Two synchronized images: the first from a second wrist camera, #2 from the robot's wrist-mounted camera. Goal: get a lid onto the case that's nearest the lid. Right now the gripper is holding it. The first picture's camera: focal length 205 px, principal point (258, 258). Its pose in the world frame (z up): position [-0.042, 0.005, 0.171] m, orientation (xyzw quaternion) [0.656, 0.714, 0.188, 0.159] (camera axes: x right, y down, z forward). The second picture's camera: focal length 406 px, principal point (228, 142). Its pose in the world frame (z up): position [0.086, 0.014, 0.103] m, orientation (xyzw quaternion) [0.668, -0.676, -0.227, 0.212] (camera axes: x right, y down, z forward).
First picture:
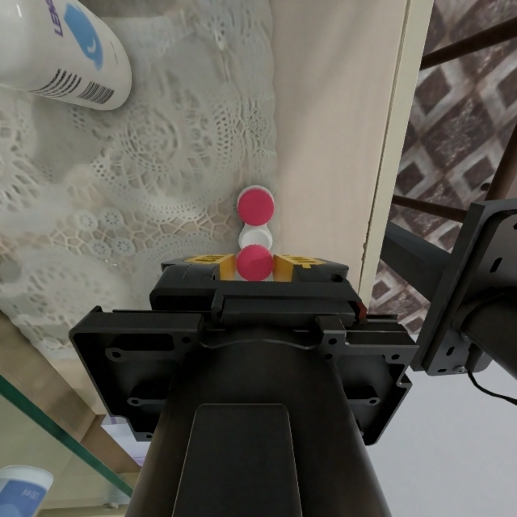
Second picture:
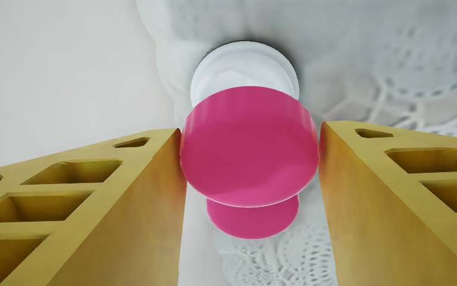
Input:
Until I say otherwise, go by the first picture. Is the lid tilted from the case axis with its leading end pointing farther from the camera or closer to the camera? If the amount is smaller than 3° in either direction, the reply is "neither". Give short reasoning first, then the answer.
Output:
If it were straight, the lid would be seen about 29° from end-on
It's seen about 21° from end-on
Its back end leans 29 - 21 = 8° closer to the camera, so its leading end points farther from the camera
=> Farther

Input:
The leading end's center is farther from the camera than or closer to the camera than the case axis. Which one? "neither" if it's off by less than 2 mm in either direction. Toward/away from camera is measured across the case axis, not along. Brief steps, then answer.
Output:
The first picture: leading end at (254, 261), case at (255, 244)
The second picture: leading end at (248, 139), case at (244, 105)
Let g be the gap along the axis, d the offset away from the first picture's camera, and s the offset to the right in the first picture
s ≈ -0.9 mm
In the first picture it looks 13.7 mm out along the axis: 0.41 g + 0.91 d + 0.01 s = 13.7
In the second picture it looks 7.1 mm out along the axis: 0.51 g - 0.86 d + 0.05 s = 7.1
Solving: g = 22.4 mm, d = 5.0 mm
=> Farther
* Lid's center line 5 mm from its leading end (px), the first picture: (254, 264)
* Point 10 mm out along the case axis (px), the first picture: (255, 249)
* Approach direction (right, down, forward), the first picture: [-0.02, -0.48, 0.88]
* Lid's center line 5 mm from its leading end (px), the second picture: (249, 155)
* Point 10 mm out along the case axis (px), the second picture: (245, 126)
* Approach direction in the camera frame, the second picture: [0.02, -0.59, 0.81]
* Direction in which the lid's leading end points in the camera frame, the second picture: [0.01, -0.70, 0.71]
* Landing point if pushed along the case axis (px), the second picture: (246, 89)
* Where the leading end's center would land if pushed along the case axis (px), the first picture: (254, 249)

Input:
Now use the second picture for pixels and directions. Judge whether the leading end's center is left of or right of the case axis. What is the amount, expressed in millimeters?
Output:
0.6 mm right
